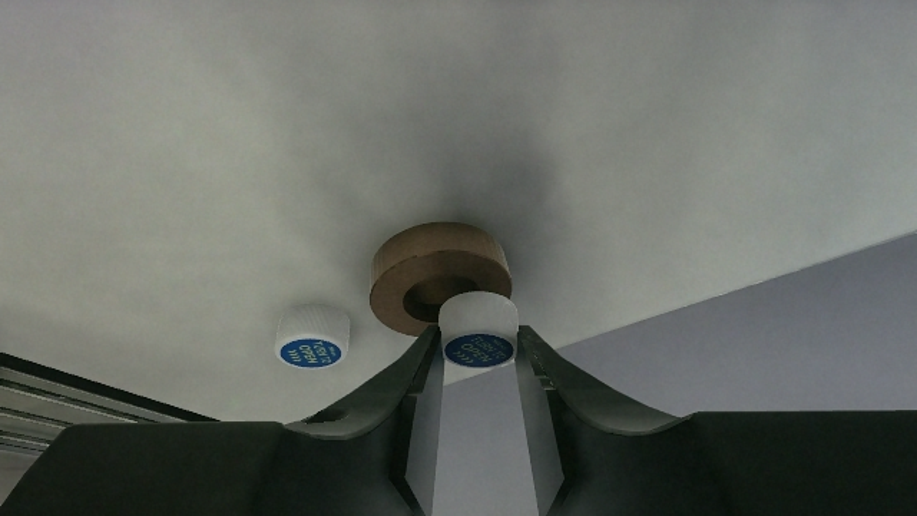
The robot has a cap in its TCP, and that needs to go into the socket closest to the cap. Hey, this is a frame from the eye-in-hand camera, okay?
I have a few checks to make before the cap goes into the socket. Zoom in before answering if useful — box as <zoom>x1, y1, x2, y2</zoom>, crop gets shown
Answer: <zoom>320, 190, 580, 450</zoom>
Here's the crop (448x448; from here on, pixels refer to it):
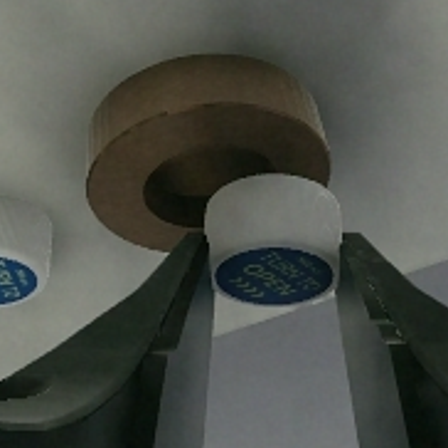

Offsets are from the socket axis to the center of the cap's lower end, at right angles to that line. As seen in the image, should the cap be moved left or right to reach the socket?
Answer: Left

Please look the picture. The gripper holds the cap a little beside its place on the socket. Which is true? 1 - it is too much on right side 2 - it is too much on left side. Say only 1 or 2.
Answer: 1

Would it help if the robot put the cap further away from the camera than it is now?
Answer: No

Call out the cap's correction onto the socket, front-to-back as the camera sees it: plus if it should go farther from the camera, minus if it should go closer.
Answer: -3.6 mm

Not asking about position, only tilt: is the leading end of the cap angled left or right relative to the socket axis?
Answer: Right

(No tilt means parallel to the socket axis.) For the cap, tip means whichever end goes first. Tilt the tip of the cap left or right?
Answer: Left
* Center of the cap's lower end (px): (272, 213)
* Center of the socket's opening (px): (211, 190)
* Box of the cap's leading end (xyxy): [205, 173, 340, 248]
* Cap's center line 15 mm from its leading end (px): (274, 274)
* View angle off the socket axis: 54°
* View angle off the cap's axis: 57°
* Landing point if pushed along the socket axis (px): (267, 189)
